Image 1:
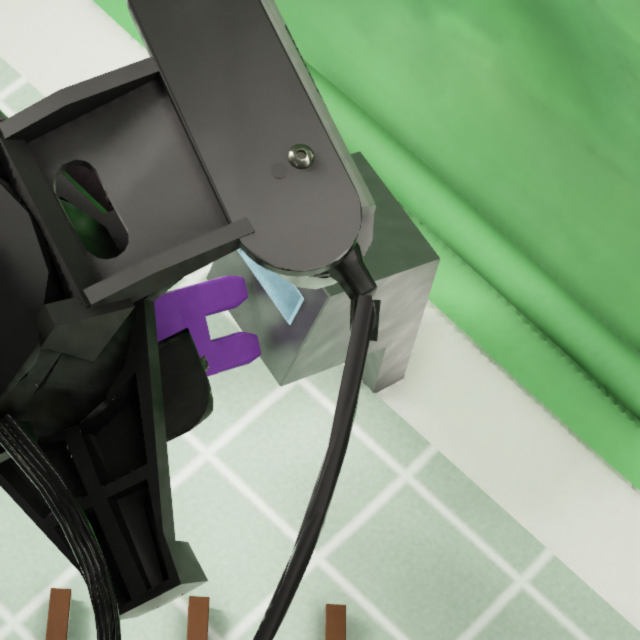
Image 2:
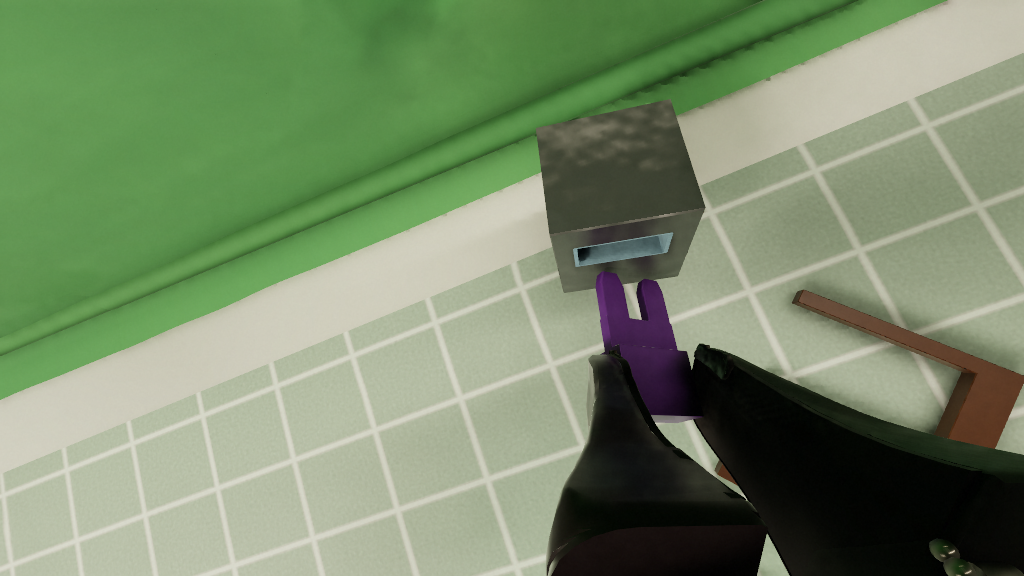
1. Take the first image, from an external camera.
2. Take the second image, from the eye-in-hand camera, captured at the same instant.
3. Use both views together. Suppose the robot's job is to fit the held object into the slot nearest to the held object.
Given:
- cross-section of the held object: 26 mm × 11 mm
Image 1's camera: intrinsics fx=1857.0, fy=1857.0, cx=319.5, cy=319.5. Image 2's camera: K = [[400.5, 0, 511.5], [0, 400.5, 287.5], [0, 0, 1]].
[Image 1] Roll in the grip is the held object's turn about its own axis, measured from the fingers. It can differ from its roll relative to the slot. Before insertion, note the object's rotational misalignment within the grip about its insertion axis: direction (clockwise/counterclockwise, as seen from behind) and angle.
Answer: Clockwise, 21°
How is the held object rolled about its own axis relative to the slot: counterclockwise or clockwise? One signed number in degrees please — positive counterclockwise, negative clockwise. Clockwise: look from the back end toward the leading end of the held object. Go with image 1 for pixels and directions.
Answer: -35
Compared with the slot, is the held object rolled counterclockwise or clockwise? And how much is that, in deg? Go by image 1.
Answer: Clockwise, 35°
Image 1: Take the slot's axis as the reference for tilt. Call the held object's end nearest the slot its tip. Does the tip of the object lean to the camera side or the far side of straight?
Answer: It leans to the far side, by 3°.
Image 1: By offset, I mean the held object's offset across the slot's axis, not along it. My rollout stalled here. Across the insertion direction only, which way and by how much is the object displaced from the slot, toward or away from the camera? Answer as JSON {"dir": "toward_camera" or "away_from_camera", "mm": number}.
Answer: {"dir": "away_from_camera", "mm": 13.5}
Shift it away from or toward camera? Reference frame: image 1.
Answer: Toward
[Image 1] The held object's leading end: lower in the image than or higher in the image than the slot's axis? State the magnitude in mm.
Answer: Lower, 9.8 mm
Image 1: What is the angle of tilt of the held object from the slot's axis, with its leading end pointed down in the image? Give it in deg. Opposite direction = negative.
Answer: 2
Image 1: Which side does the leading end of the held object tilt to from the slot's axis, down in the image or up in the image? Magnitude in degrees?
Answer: Down, 2°
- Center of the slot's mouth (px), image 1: [269, 273]
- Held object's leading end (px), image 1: [250, 316]
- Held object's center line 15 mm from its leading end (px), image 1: [208, 327]
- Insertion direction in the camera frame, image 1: [0.78, -0.28, 0.56]
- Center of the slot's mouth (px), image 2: [621, 250]
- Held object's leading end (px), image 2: [627, 277]
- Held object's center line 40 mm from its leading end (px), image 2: [651, 394]
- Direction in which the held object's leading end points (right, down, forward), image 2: [-0.04, -0.88, 0.46]
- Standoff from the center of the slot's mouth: 2.1 mm
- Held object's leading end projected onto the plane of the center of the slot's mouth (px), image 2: [626, 272]
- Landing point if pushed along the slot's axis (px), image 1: [256, 314]
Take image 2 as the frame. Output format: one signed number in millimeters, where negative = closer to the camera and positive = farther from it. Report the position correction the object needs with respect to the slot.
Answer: -16.7
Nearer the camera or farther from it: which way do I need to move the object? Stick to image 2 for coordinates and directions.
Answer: Nearer the camera.
